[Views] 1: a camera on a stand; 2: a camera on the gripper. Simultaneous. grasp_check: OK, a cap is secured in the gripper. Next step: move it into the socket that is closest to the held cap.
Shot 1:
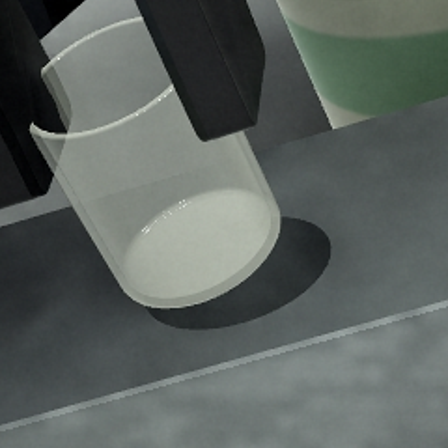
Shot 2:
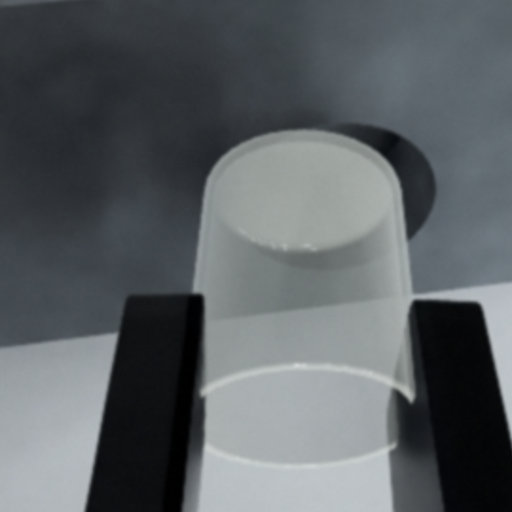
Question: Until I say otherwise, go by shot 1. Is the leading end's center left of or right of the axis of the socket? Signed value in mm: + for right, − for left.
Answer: -3
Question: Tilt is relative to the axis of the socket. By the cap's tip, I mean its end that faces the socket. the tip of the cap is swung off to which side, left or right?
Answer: right
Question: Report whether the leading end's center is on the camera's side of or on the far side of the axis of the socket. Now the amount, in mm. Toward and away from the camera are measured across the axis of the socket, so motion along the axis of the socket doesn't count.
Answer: 5 mm to the far side
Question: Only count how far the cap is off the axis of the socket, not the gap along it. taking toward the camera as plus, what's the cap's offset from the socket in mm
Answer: -5 mm
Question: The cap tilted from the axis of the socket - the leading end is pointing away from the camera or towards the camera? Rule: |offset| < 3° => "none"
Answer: away
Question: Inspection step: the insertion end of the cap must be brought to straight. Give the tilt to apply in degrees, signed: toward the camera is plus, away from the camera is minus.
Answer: 7°
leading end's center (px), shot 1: [201, 249]
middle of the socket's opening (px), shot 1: [236, 270]
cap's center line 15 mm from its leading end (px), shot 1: [154, 162]
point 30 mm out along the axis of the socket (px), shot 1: [164, 64]
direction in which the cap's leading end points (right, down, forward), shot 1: [0.38, 0.75, 0.53]
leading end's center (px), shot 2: [303, 191]
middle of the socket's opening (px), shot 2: [336, 202]
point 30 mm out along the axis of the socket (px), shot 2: [372, 412]
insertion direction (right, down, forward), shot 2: [-0.15, -0.69, 0.70]
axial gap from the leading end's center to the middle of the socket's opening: 2 mm
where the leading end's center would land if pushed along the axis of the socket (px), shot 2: [302, 180]
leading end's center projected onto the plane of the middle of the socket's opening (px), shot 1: [205, 262]
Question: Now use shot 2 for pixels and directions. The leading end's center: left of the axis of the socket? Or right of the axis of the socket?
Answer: left
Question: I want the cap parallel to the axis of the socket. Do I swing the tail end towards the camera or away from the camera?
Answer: towards
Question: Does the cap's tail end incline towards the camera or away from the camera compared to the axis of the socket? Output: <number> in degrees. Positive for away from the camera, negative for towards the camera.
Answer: 7
